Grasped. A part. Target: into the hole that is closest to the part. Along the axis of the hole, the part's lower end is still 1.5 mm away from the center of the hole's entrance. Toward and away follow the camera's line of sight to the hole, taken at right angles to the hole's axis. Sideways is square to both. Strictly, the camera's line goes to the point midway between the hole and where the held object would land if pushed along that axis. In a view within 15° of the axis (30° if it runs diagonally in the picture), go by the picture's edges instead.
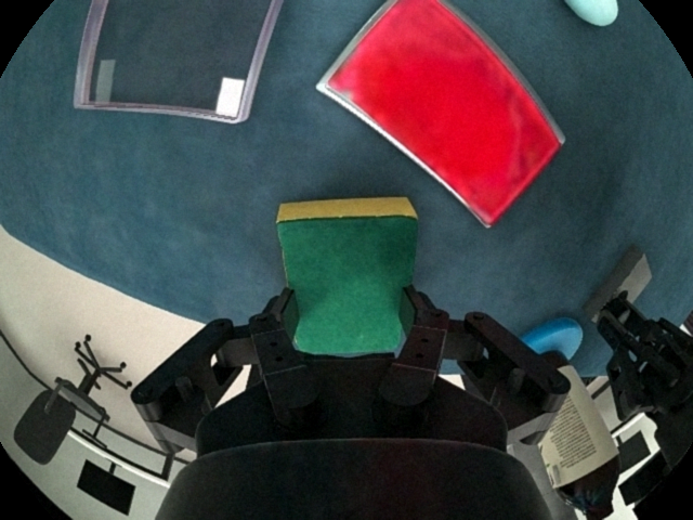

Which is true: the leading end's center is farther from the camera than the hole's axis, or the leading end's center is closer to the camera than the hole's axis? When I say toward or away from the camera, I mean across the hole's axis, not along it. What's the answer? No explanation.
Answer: closer
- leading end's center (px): [610, 308]
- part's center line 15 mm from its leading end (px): [618, 318]
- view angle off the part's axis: 69°
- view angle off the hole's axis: 69°
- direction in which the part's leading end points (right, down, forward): [-0.04, -0.52, 0.85]
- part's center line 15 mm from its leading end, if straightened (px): [618, 318]
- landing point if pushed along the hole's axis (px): [609, 307]
